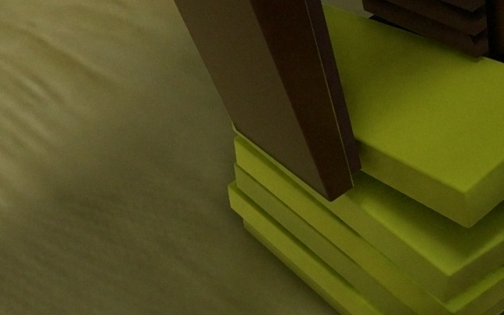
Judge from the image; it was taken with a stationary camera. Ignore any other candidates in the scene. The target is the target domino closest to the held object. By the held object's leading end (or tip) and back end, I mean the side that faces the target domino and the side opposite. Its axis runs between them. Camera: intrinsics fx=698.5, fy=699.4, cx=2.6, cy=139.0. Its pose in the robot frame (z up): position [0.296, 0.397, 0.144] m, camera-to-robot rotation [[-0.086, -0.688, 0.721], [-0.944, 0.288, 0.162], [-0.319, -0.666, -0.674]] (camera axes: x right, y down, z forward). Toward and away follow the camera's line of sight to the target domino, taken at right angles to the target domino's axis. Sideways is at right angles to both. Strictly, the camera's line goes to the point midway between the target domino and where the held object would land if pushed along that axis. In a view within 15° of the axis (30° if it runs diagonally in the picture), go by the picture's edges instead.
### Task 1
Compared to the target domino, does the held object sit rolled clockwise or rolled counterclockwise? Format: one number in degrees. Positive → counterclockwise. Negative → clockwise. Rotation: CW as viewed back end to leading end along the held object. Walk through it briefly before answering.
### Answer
Across its leading end, its midline runs from (325, 151) to (423, 70)
Matched to the target domino, that would run from (321, 149) to (427, 72)
So it's rolled about 4° counterclockwise
Final answer: 4

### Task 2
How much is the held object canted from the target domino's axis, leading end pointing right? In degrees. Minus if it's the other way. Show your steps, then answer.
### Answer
Leading end at (374, 110)
10 mm back along its center line: (364, 61)
If it were straight, that would be at (377, 61)
The difference has a component of 13.2 px left
At about 7.95 px/mm, that's 13.2 / 7.95 = 1.7 mm
Its back end leans asin(1.7 / 10) = 10° that way, so its leading end points right
Final answer: 10

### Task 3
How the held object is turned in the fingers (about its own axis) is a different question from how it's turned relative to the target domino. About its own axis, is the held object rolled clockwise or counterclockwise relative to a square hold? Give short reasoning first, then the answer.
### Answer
Across its leading end, its midline runs from (325, 151) to (423, 70)
Square in the fingers, that would run from (320, 148) to (429, 73)
So it's rolled about 6° counterclockwise
Final answer: Counterclockwise

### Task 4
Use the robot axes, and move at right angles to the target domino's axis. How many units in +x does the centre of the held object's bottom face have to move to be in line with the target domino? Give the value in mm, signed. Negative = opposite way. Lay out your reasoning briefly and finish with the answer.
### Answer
Move right ≈ 0.1 mm, along [-0.45, -0.89, 0.00]
Move away from the camera ≈ -0.8 mm, along [0.89, -0.45, 0.00]
x: 0.1 × -0.45 + -0.8 × 0.89 = -0.8 mm
Final answer: -0.8

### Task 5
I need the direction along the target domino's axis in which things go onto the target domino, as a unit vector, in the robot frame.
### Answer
[0.00, 0.00, -1.00]

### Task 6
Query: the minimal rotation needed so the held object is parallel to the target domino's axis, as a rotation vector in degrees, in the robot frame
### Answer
[8, -5, 0]

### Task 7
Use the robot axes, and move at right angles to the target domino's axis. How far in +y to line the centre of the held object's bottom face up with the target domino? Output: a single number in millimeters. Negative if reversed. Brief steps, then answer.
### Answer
Move right ≈ 0.1 mm, along [-0.45, -0.89, 0.00]
Move away from the camera ≈ -0.8 mm, along [0.89, -0.45, 0.00]
y: 0.1 × -0.89 + -0.8 × -0.45 = 0.3 mm
Final answer: 0.3

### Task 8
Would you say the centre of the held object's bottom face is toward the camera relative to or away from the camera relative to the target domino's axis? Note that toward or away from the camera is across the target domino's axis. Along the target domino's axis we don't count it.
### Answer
Away

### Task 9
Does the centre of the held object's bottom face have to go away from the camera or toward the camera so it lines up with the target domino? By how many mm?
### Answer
Toward, 0.8 mm

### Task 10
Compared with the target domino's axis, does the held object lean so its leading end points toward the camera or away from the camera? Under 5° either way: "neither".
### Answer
neither

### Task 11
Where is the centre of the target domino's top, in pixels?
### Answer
(374, 142)

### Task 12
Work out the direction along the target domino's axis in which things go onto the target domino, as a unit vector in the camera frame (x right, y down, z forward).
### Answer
[0.32, 0.67, 0.67]

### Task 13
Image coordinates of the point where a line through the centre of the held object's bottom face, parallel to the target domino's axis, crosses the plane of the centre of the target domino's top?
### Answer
(373, 138)
